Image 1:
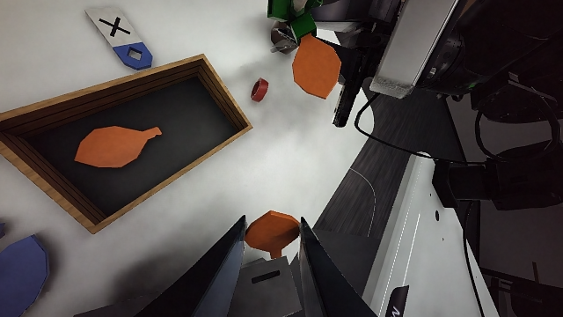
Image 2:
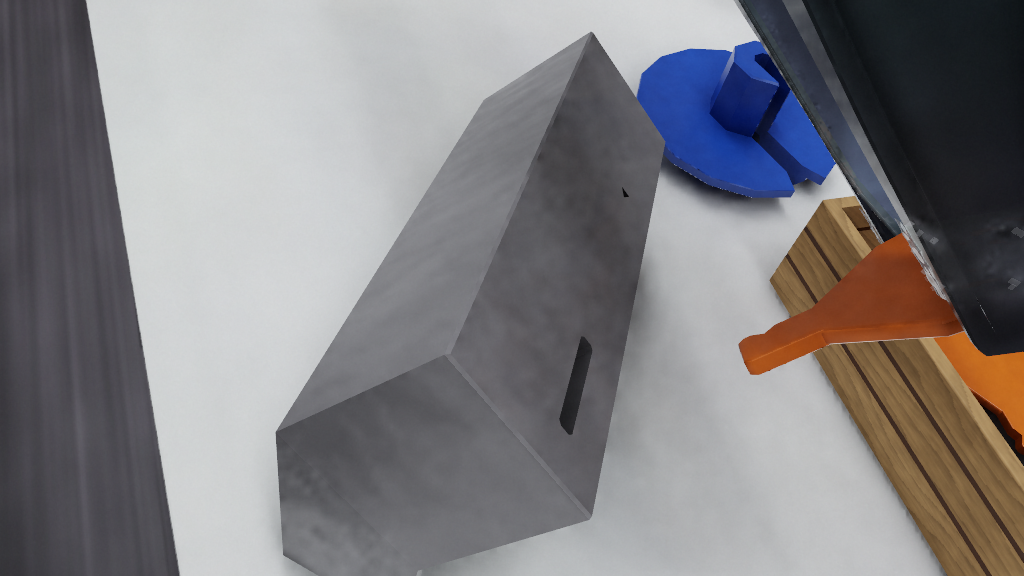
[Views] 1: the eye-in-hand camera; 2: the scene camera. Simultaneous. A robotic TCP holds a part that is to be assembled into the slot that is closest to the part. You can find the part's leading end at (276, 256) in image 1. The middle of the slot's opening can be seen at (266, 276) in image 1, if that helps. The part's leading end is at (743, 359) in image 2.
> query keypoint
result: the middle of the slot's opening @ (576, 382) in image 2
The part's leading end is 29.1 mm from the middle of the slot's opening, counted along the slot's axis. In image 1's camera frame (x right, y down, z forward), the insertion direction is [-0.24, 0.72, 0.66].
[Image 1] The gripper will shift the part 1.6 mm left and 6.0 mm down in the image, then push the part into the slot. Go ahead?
Not yet. Tilt the part's back end 15.3° right, pivoting on its leading end. Roll it 7.3° counterclockwise, as seen from its back end. Then make that move, and slide it straight in.
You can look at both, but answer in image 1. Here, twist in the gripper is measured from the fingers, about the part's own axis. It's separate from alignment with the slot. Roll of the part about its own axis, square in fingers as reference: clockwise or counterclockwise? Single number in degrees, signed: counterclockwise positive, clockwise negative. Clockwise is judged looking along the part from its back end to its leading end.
12.3
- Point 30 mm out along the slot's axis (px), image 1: (273, 265)
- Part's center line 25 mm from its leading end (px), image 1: (274, 240)
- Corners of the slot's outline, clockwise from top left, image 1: (251, 278), (279, 269), (280, 274), (252, 284)
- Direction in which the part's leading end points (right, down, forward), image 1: [0.03, 0.75, 0.66]
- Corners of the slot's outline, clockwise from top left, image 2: (581, 333), (593, 348), (571, 437), (558, 422)
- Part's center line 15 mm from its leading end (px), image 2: (835, 319)
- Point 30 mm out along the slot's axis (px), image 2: (733, 321)
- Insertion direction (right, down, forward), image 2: [-0.78, 0.38, 0.50]
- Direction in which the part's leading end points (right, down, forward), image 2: [-0.87, 0.43, 0.25]
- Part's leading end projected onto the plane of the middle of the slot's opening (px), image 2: (590, 416)
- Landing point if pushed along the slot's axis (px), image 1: (268, 268)
